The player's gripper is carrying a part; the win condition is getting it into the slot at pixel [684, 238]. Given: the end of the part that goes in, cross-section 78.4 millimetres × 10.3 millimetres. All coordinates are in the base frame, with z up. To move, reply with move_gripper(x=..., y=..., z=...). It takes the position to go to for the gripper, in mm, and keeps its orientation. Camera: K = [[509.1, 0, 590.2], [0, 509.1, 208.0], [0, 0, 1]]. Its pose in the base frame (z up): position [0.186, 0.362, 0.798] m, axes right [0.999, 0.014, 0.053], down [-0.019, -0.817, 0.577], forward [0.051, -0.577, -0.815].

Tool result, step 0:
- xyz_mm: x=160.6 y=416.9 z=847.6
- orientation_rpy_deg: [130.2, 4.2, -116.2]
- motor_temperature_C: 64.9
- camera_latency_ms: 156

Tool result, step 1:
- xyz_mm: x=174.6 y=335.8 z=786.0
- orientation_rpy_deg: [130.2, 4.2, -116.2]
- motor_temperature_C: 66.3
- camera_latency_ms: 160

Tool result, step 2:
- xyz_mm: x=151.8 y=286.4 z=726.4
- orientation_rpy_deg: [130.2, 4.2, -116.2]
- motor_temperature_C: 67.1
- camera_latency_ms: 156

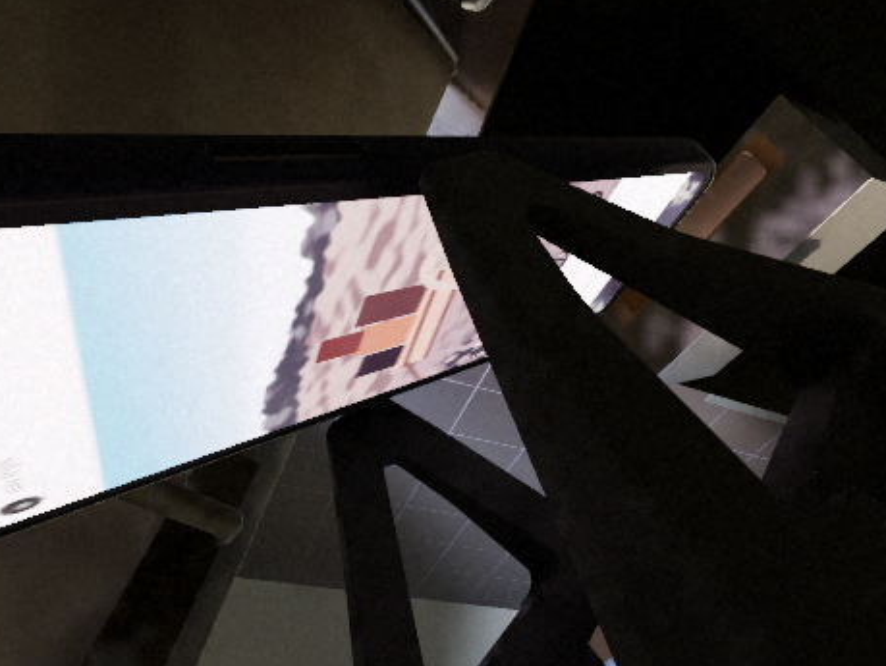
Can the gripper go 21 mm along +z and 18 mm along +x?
move_gripper(x=169.8, y=286.4, z=747.4)
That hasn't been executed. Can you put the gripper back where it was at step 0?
move_gripper(x=160.6, y=416.9, z=847.6)
